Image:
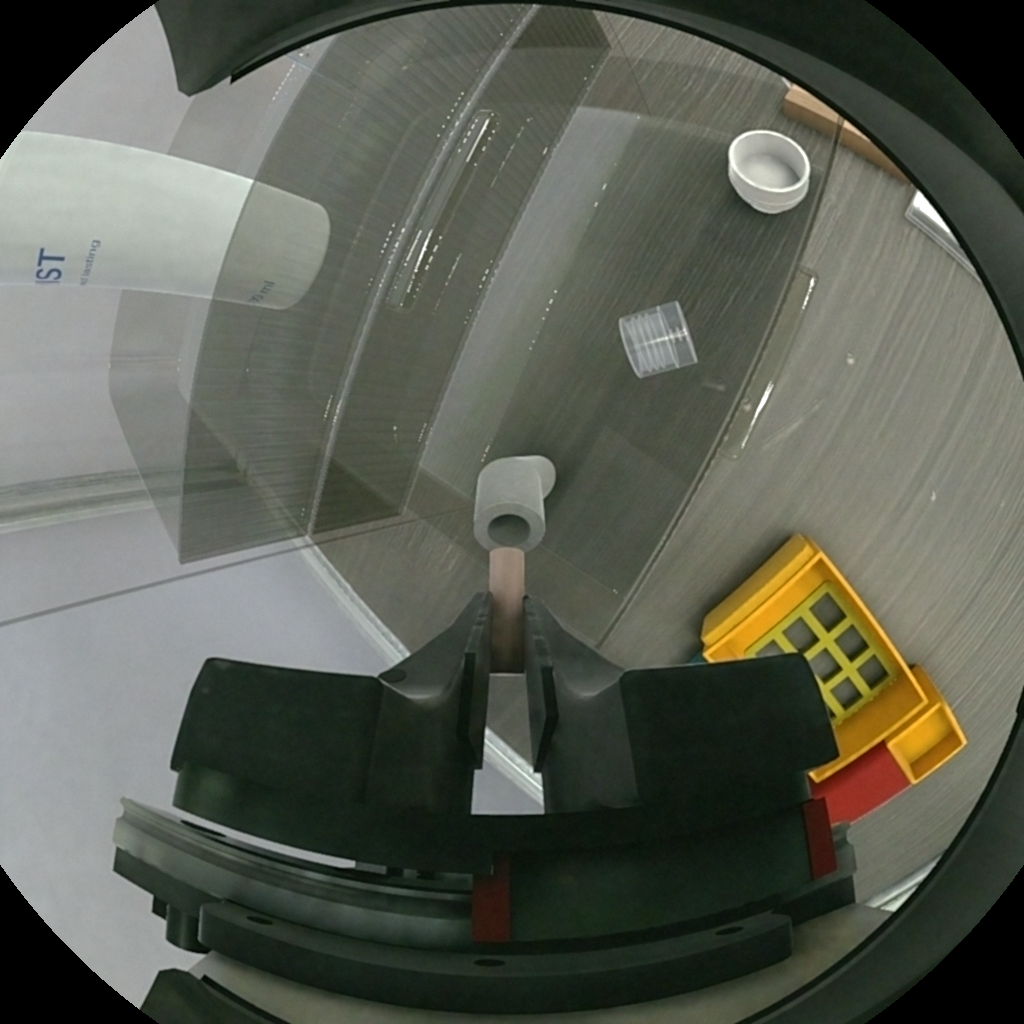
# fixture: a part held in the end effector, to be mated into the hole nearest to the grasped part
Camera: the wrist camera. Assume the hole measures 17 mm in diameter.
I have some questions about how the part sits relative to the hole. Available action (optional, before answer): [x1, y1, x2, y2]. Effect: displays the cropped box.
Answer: [400, 490, 590, 680]
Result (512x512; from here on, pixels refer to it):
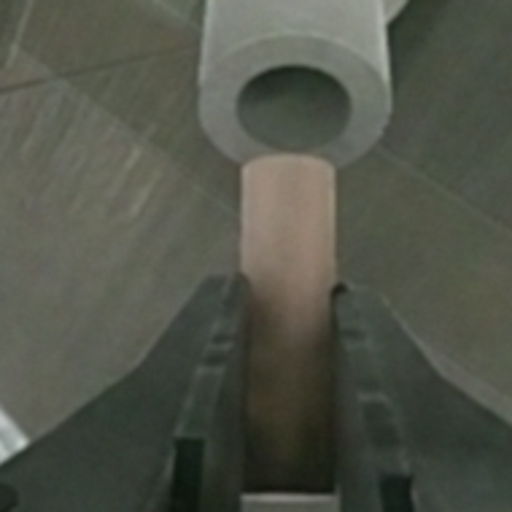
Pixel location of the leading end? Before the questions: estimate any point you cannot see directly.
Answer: (288, 170)
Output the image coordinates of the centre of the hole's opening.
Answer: (293, 109)
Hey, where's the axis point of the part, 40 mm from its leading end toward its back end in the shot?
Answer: (287, 466)
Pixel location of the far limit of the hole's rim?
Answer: (293, 151)
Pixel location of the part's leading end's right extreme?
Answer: (333, 170)
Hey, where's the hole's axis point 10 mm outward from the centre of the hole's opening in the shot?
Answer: (293, 158)
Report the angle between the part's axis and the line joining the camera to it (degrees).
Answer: 70°
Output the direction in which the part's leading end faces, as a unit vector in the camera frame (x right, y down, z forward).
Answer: [0.00, -0.91, 0.42]
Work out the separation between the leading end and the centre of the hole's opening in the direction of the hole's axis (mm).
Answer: 12.9 mm
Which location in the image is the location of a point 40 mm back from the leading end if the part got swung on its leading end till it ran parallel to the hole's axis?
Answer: (285, 420)
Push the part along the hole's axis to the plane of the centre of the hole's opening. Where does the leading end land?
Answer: (289, 106)
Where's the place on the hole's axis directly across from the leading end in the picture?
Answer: (293, 173)
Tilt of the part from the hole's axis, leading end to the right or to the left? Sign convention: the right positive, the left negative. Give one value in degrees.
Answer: 0
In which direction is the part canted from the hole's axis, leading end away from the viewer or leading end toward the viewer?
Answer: Toward
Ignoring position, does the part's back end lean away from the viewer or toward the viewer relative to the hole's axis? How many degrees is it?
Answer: Away, 25°
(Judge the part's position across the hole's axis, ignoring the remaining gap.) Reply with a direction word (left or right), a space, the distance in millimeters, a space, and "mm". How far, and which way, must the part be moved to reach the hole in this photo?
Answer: right 0.7 mm
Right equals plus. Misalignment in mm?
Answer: -0.7 mm
